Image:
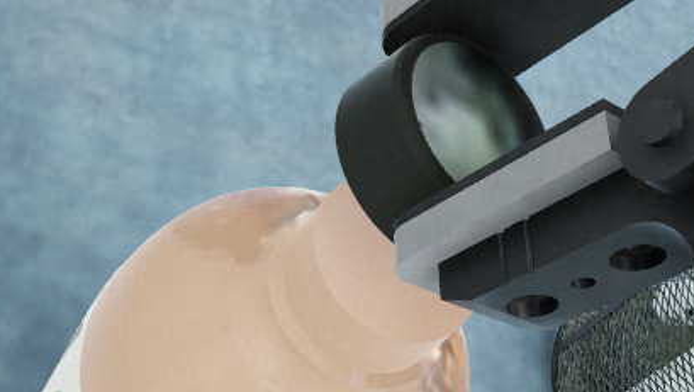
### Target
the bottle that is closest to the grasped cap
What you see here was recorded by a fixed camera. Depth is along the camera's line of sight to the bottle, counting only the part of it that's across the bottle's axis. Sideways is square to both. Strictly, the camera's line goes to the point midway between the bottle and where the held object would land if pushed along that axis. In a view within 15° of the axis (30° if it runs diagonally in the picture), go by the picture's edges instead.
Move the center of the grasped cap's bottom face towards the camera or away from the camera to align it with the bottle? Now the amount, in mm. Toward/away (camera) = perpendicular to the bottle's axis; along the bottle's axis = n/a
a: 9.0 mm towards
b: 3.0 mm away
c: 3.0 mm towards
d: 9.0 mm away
a
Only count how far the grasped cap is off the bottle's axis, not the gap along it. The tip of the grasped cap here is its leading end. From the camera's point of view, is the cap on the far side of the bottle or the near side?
The far side
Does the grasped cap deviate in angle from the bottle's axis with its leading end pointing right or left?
Left
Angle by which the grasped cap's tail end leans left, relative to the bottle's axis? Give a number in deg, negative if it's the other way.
-12.3
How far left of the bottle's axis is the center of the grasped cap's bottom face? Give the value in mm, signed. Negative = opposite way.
6.9
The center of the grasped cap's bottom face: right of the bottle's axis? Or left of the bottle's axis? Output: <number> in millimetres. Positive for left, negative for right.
6.9
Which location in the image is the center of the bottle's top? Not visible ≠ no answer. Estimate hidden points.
(399, 254)
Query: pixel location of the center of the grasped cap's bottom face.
(412, 170)
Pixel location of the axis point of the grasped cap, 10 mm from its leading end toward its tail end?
(460, 140)
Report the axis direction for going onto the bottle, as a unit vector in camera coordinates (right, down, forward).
[-0.39, 0.49, 0.78]
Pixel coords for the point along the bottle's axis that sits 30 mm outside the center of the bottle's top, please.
(505, 149)
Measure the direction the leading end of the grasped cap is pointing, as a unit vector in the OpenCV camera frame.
[-0.62, 0.42, 0.66]
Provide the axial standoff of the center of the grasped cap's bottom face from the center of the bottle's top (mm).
4.6 mm
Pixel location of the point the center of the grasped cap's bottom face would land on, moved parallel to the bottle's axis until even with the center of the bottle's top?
(398, 185)
